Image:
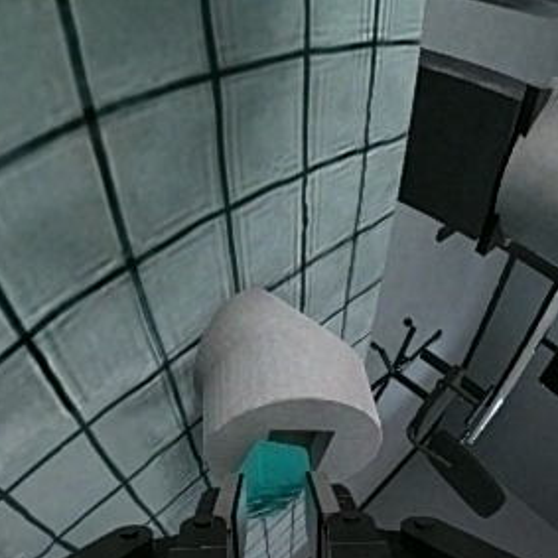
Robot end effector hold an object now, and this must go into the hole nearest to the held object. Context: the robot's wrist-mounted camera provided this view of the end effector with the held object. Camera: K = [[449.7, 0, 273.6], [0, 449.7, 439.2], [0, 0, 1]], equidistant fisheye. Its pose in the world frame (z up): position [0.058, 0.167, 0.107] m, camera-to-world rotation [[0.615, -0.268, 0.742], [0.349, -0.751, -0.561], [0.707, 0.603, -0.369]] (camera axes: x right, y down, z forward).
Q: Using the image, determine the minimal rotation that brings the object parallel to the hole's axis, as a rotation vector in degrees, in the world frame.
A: [0, 1, 1]
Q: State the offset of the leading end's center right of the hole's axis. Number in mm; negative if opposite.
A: -10.3
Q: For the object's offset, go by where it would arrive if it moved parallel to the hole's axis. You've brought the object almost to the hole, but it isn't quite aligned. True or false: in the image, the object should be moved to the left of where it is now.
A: False
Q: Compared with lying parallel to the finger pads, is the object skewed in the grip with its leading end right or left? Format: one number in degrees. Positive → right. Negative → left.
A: -3
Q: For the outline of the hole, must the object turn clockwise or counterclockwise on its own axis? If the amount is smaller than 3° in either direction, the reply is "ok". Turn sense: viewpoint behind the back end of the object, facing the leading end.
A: Counterclockwise
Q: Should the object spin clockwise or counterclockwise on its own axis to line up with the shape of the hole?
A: Counterclockwise
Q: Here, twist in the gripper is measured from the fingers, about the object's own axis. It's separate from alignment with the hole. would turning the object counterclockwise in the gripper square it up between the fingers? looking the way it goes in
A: yes
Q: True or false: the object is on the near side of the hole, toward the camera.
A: False
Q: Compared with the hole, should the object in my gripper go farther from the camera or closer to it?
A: It should go closer to the camera.
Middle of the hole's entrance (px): (294, 454)
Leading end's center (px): (267, 462)
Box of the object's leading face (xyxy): [232, 438, 306, 483]
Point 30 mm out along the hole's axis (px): (303, 528)
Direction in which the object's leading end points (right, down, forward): [-0.08, -0.82, 0.56]
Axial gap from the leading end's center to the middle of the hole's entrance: 0.4 mm
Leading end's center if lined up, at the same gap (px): (294, 455)
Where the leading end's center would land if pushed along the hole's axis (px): (267, 461)
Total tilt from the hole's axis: 1°
